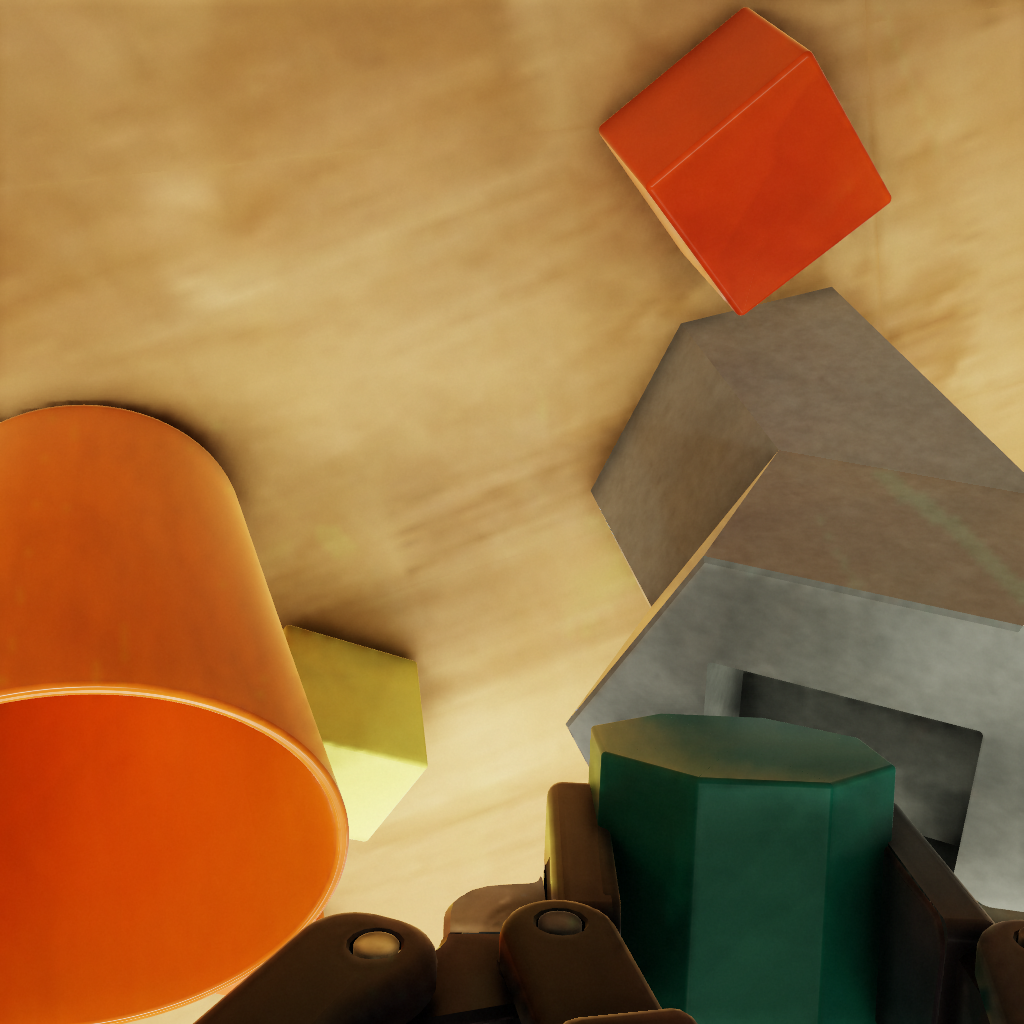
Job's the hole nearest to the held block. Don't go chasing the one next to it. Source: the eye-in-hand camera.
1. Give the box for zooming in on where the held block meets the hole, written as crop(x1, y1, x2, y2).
crop(414, 414, 1024, 1024)
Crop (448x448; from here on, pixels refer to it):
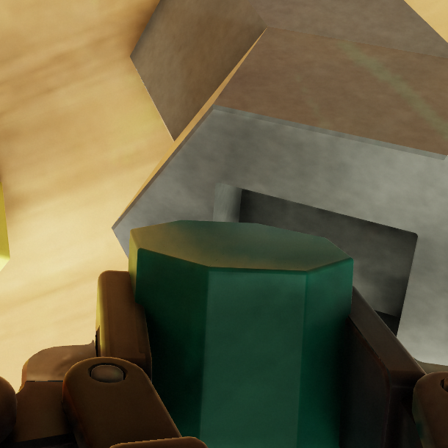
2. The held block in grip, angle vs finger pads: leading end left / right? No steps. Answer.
Right
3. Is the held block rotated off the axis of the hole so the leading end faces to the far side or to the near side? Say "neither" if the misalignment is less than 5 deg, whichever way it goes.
Far side
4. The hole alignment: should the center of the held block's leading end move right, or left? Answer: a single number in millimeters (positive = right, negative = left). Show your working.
Leading end at (285, 326), hole at (301, 285)
Gap along the axis ≈ 12.7 mm
Pushed straight in, it lands at (301, 286)
Its miss has a component of 0.5 px right
Scale that way ≈ 5.11 px/mm
Offset = 0.5 / 5.11 = 0.1 mm
Answer: -0.1
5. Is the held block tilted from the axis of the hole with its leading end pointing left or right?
Right
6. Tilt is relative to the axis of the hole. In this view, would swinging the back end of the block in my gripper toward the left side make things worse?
Yes
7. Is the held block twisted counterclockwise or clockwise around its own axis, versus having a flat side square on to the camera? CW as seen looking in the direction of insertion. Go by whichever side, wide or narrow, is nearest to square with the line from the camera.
Clockwise
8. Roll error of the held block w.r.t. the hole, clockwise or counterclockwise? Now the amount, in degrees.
Counterclockwise, 13 deg
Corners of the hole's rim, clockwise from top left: (215, 181), (418, 233), (385, 387), (204, 328)
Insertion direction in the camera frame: [0.45, -0.42, 0.79]
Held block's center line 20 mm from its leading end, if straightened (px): (257, 400)
